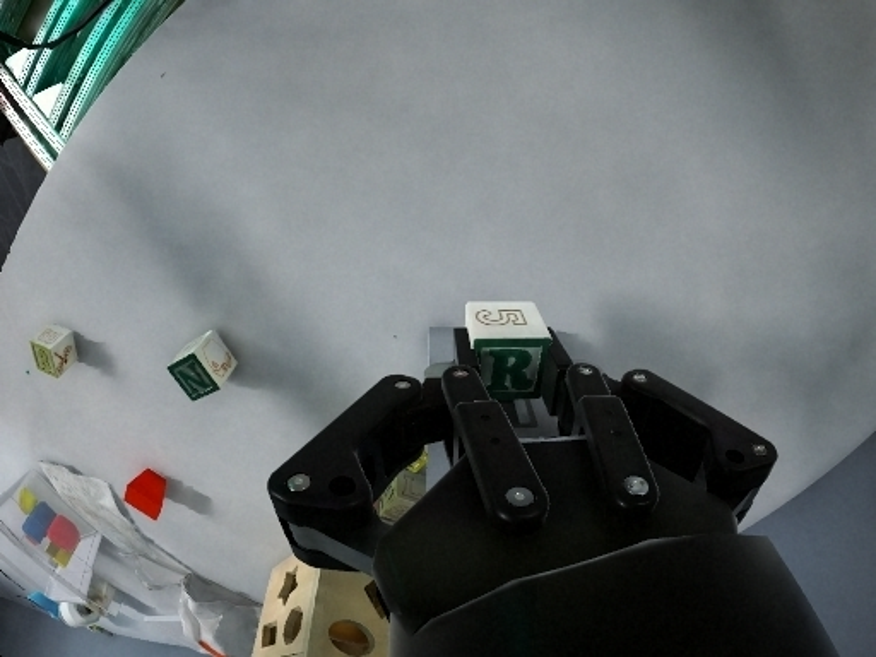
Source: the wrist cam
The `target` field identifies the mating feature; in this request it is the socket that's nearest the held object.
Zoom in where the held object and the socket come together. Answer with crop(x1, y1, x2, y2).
crop(410, 290, 590, 470)
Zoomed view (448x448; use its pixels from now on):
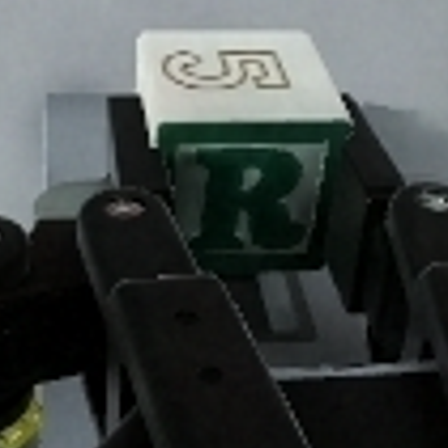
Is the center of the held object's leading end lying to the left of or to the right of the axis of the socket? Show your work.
Leading end at [223, 221], socket at [200, 276]
Gap along the axis ≈ 11.6 mm
Pushed straight in, it lands at [216, 272]
Its miss has a component of 15.3 px right
Scale that way ≈ 5.49 px/mm
Offset = 15.3 / 5.49 = 2.8 mm
Answer: Right
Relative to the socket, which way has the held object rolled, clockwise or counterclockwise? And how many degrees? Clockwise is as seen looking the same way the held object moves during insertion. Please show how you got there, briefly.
Across its leading end, its midline runs from [137, 222] to [306, 219]
Matched to the socket, that would run from [137, 222] to [306, 219]
So it's rolled about 0°
Answer: 0°
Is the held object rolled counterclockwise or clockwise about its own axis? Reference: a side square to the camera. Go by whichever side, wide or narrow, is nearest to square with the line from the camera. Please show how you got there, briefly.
Across its leading end, its midline runs from [137, 222] to [306, 219]
Square to the camera, that would run from [138, 211] to [308, 230]
So it's rolled about 12° counterclockwise
Answer: Counterclockwise
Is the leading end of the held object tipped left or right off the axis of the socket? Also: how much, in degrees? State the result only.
Right, 1°
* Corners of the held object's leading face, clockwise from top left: [131, 174], [290, 171], [325, 273], [144, 278]
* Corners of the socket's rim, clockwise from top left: [109, 225], [268, 226], [300, 331], [119, 333]
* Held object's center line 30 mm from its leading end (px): [239, 72]
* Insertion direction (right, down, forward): [-0.03, 0.88, 0.48]
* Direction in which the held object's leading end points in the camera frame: [0.00, 0.87, 0.50]
